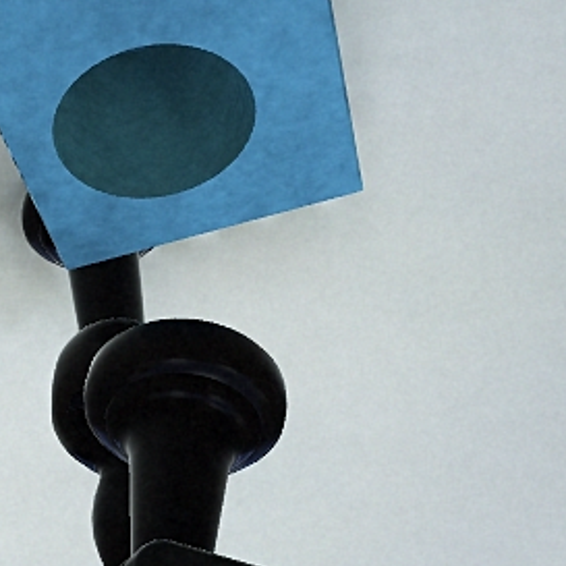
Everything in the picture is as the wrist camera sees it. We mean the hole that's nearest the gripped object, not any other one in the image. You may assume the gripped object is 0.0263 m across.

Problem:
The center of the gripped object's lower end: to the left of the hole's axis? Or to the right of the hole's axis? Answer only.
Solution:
Left
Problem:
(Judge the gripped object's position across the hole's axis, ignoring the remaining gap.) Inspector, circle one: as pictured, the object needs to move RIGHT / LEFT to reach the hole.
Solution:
Right
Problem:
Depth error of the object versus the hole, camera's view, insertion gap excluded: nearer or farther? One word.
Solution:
farther
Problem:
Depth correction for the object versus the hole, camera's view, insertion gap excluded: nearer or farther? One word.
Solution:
nearer
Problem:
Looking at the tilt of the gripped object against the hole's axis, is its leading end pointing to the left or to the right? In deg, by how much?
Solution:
Right, 11 deg
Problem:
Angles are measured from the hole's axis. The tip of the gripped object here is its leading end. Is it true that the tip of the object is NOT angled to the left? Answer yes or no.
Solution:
yes
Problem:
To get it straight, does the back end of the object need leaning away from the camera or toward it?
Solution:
Away from the camera
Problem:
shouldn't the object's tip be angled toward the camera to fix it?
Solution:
yes
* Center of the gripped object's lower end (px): (185, 384)
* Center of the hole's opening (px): (154, 126)
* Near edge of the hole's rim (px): (139, 46)
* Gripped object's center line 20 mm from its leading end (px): (175, 508)
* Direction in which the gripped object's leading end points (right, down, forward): [0.14, -0.67, 0.73]
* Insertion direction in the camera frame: [-0.08, -0.75, 0.66]
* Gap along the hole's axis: 31.6 mm
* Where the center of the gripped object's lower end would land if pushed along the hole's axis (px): (154, 213)
